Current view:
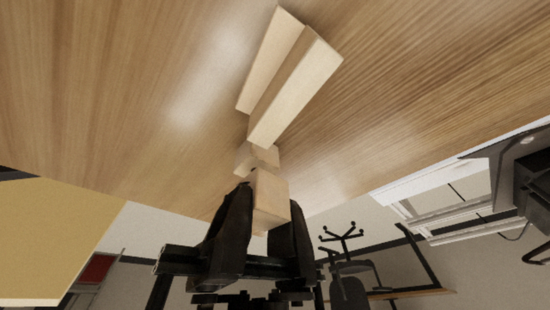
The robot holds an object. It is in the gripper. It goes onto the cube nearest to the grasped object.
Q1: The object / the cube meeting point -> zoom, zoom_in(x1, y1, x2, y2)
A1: zoom_in(210, 120, 340, 250)
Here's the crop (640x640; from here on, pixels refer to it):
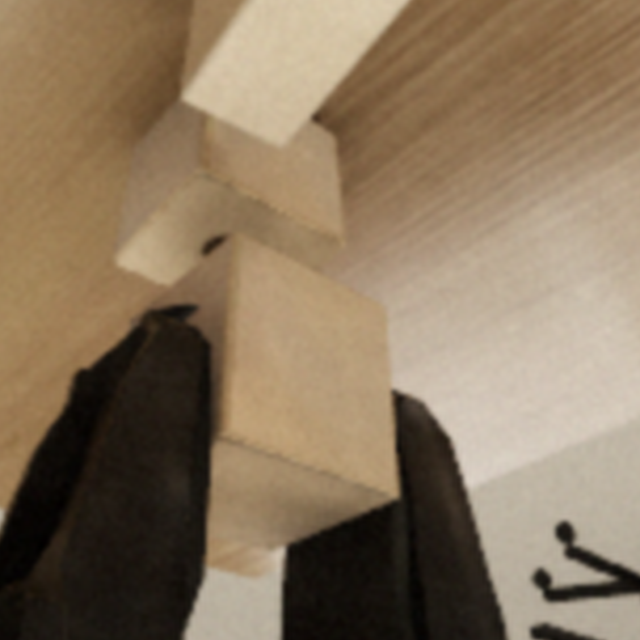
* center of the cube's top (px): (229, 256)
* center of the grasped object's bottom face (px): (259, 312)
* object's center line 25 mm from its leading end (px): (252, 467)
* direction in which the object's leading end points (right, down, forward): [-0.02, -0.74, 0.67]
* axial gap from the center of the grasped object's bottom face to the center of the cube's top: 13.9 mm
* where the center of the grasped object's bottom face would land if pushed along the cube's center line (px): (260, 245)
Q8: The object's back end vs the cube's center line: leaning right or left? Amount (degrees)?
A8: left, 1°
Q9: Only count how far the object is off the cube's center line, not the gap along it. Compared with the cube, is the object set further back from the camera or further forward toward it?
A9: Further forward
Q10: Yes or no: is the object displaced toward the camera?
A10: Yes
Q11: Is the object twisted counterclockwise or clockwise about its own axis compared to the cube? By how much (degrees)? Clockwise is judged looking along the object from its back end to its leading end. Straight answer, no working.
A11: clockwise, 1°
